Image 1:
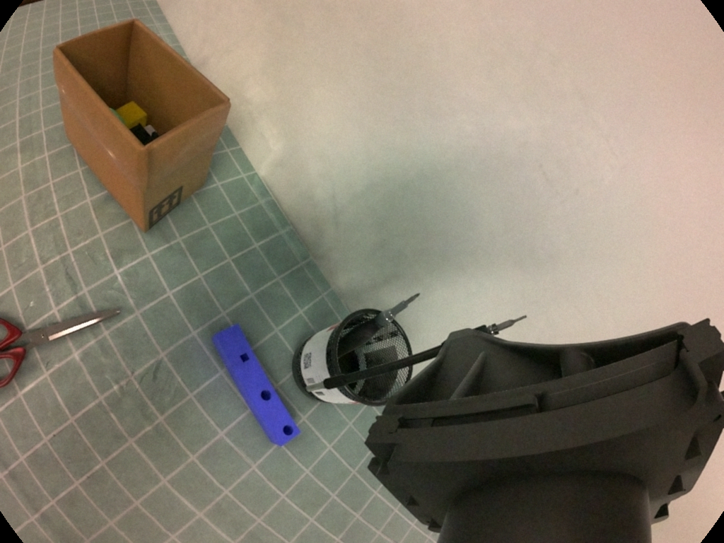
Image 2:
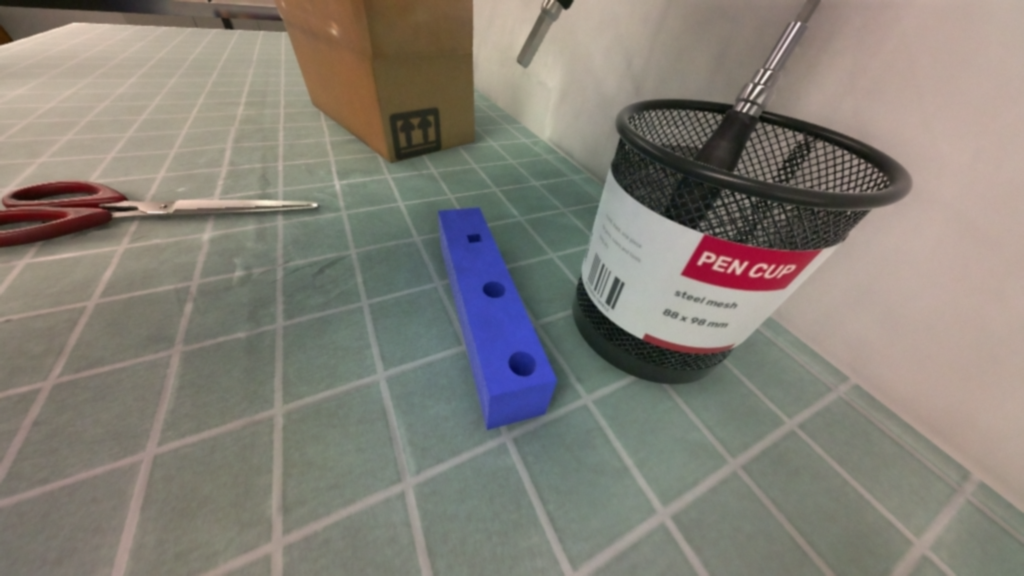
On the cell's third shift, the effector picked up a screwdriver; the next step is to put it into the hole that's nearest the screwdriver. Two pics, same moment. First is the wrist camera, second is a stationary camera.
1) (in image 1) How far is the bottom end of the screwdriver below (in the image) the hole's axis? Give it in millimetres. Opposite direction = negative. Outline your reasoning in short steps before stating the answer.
Leading end at [307, 388], hole at [266, 395]
Gap along the axis ≈ 84.9 mm
Pushed straight in, it lands at [268, 390]
Its miss has a component of 4.4 px up in the image
Scale that way ≈ 1.05 px/mm
Offset = 4.4 / 1.05 = 4.2 mm
Answer: -4.2

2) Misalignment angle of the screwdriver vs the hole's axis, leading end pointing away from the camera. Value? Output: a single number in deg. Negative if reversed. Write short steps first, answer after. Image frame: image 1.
Leading end at [307, 388]
50 mm back along its center line: [371, 371]
If it were straight, that would be at [347, 385]
The difference has a component of 30.9 px farther from the camera
At about 1.4 px/mm, that's 30.9 / 1.4 = 22.1 mm
Its back end leans asin(22.1 / 50) = 26° that way, so its leading end points closer to the camera
Answer: -26

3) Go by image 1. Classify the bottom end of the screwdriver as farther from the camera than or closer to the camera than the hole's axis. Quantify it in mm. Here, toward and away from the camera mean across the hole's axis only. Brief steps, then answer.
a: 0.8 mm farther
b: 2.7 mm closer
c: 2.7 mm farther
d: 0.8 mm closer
Image 1: leading end at [307, 388], hole at [266, 395]
Image 2: leading end at [521, 65], hole at [494, 289]
Let g be the gap along the axis, d the offset away from image 1's camera, and s the offset downward in image 1
s ≈ -4.2 mm
In image 1 it looks 28.7 mm out along the axis: 0.31 g + 0.95 d + 0.02 s = 28.7
In image 2 it looks 63.4 mm out along the axis: 0.72 g - 0.14 d - 0.68 s = 63.4
Solving: g = 84.6 mm, d = 2.7 mm
Answer: c
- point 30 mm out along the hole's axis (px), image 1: [277, 395]
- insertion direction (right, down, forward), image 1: [-0.59, 0.36, 0.73]
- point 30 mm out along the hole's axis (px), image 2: [498, 234]
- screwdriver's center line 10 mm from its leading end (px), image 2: [542, 26]
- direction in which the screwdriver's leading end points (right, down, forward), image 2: [-0.54, 0.64, 0.54]
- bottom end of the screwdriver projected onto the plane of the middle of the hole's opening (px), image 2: [501, 284]

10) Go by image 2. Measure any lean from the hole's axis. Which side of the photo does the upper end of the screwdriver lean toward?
The right.

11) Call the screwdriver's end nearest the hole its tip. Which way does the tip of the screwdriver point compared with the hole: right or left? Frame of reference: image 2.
Left
